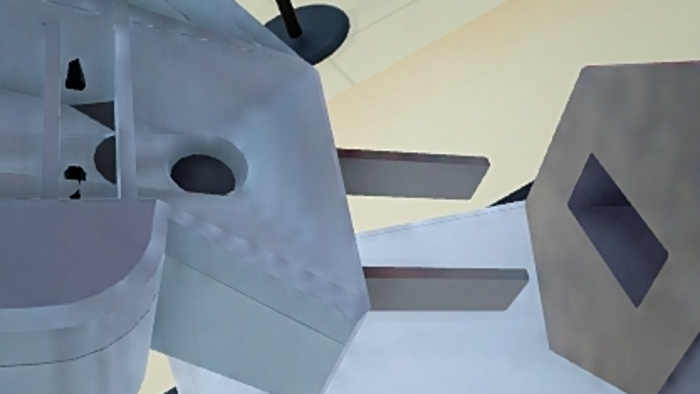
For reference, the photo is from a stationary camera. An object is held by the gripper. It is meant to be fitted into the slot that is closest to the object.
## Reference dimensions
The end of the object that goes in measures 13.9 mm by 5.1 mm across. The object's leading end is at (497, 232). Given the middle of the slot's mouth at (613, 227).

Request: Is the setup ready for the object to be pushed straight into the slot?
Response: No. Twist the object 13.2° anticlockwise, as seen from its tail end. Then push it straight in.
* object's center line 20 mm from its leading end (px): (281, 225)
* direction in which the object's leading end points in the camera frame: [0.96, 0.00, 0.29]
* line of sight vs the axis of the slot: 55.2°
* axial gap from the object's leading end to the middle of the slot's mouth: 11.8 mm
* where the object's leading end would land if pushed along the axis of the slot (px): (611, 232)
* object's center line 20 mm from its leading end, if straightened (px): (280, 231)
